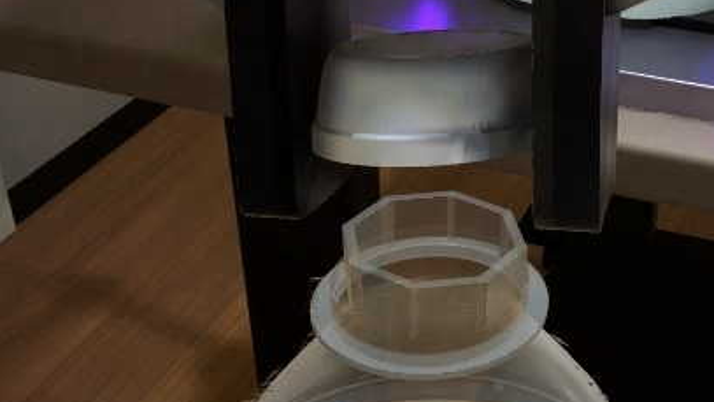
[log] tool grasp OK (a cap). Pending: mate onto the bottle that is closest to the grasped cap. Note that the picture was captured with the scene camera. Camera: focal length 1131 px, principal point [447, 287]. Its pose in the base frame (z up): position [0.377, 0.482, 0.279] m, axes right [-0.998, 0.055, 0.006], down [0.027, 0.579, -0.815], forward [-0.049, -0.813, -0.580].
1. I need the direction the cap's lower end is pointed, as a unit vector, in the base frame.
[-0.01, 0.27, -0.96]

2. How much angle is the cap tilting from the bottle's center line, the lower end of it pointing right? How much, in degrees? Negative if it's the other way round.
1

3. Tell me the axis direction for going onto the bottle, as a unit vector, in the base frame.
[0.00, 0.00, -1.00]

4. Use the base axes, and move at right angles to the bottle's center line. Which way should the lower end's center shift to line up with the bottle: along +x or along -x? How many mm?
+x, 0.1 mm

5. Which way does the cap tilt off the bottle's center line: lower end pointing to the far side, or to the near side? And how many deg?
near side, 16 degrees
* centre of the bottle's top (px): [433, 235]
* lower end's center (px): [434, 142]
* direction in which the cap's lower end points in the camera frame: [0.02, 0.94, 0.34]
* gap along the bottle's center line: 13.6 mm
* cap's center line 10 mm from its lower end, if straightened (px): [434, 65]
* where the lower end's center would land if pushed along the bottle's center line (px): [434, 237]
